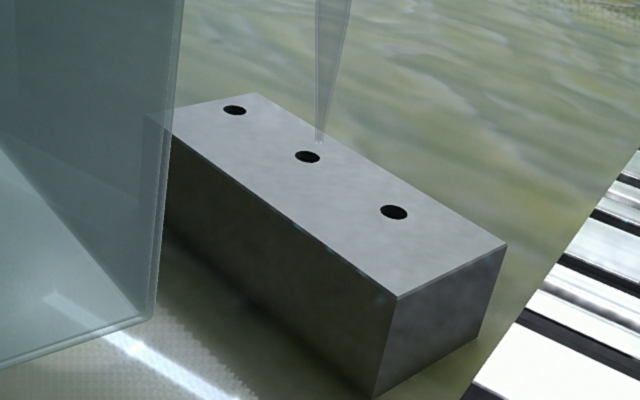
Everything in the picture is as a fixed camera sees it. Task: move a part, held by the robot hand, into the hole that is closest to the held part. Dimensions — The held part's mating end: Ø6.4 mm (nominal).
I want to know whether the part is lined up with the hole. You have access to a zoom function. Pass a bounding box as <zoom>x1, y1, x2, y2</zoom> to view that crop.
<zoom>240, 50, 390, 200</zoom>
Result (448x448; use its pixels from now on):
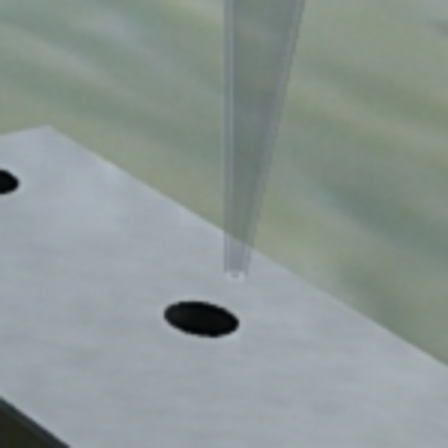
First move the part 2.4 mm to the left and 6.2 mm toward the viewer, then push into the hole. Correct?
Not yet. That move goes the wrong way. Tilt the part's top 3 deg to the right and 6 deg away from the viewer, pivoting on its lower end. Move the part 2.4 mm to the left and 6.2 mm away from the viewer. Then slide it straight in.
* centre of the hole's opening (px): [201, 318]
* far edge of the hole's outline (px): [204, 302]
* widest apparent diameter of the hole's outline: 76 px
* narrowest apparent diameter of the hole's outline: 34 px
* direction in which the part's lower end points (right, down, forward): [-0.09, 0.81, 0.58]
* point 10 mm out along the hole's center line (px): [217, 222]
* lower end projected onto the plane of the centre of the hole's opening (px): [221, 353]
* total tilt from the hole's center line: 7 deg
